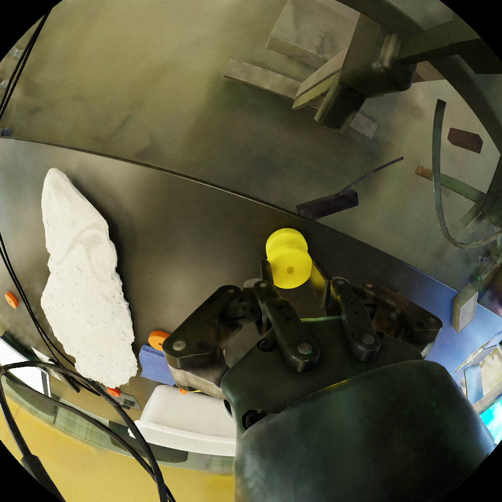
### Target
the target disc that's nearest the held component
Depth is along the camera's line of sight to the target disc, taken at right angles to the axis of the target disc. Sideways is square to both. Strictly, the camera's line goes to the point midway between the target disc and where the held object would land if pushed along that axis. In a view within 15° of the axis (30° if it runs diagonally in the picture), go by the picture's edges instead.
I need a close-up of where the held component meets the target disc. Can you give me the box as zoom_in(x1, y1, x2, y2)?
zoom_in(230, 200, 330, 300)
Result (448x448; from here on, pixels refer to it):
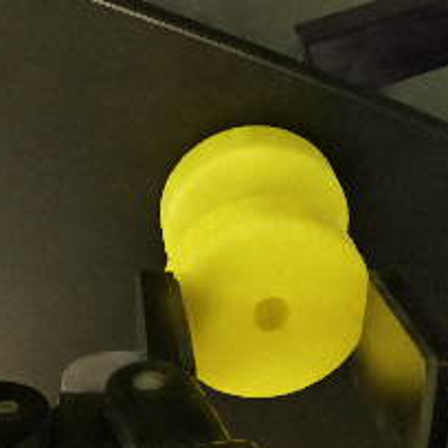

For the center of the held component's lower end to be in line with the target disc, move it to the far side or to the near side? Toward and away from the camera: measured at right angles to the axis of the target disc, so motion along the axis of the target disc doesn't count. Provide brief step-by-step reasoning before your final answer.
Leading end at (260,283), target disc at (258,233)
Gap along the axis ≈ 13.7 mm
Pushed straight on, it lands at (248,243)
Its miss has a component of 6.6 px to the far side
Scale that way ≈ 4.36 px/mm
Offset = 6.6 / 4.36 = 1.5 mm
=> near side

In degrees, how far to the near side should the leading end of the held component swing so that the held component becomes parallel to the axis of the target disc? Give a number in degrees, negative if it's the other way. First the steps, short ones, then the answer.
Leading end at (260,283)
10 mm back along its center line: (271,312)
If it were straight, that would be at (270,316)
The difference has a component of 3.4 px to the near side
At about 4.59 px/mm, that's 3.4 / 4.59 = 0.7 mm
Its tail end leans asin(0.7 / 10) = 4° that way, so its leading end points to the far side
=> +4
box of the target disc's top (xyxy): [166, 148, 349, 309]
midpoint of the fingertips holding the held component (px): (263,316)
